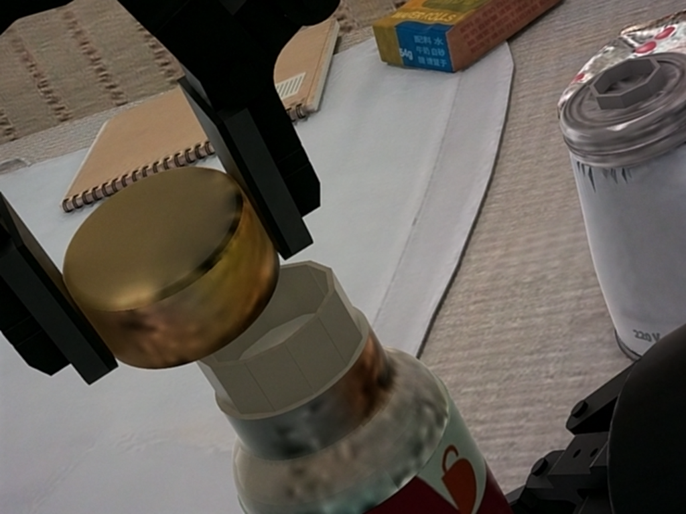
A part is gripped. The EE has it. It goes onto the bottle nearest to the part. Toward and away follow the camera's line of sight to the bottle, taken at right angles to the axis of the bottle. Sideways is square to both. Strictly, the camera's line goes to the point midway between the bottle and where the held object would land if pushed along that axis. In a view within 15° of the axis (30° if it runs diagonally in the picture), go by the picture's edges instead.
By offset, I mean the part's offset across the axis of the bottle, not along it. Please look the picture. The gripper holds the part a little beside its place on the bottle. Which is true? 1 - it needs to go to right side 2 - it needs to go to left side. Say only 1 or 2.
1
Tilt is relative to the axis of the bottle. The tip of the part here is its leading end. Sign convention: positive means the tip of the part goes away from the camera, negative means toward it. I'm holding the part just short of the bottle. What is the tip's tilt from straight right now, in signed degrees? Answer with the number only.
14
